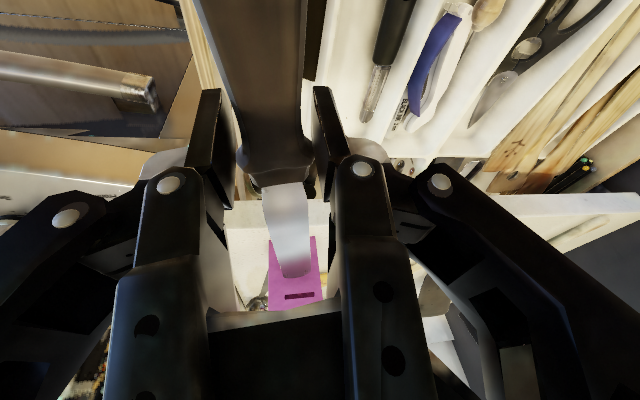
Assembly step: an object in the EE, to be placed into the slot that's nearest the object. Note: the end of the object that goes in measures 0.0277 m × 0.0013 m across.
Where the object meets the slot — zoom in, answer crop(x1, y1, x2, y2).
crop(240, 230, 340, 330)
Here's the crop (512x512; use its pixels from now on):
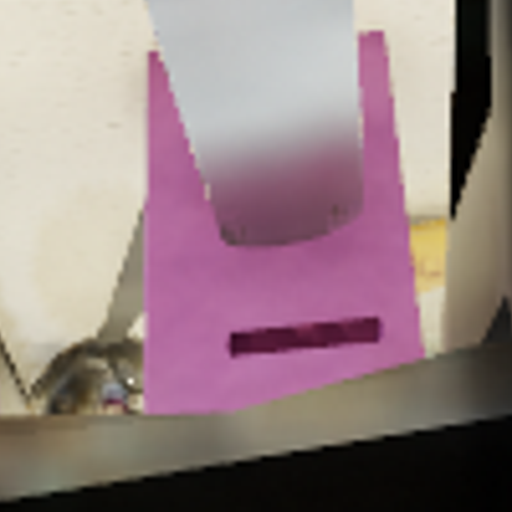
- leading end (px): (294, 241)
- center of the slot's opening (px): (305, 336)
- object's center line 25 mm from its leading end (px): (288, 194)
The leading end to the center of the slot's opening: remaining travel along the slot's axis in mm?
Can't tell exactly when looking along the axis: probably 6 to 34 mm. A side view would settle it.
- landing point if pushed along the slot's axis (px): (296, 272)
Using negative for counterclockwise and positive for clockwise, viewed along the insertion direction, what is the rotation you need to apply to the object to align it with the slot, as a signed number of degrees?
+6°
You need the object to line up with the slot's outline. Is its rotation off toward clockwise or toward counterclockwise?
It's off toward counterclockwise.
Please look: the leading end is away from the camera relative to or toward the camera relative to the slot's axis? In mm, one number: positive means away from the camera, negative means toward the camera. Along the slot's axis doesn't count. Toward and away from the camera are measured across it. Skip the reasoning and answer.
13.0
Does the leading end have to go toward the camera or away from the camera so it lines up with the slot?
toward
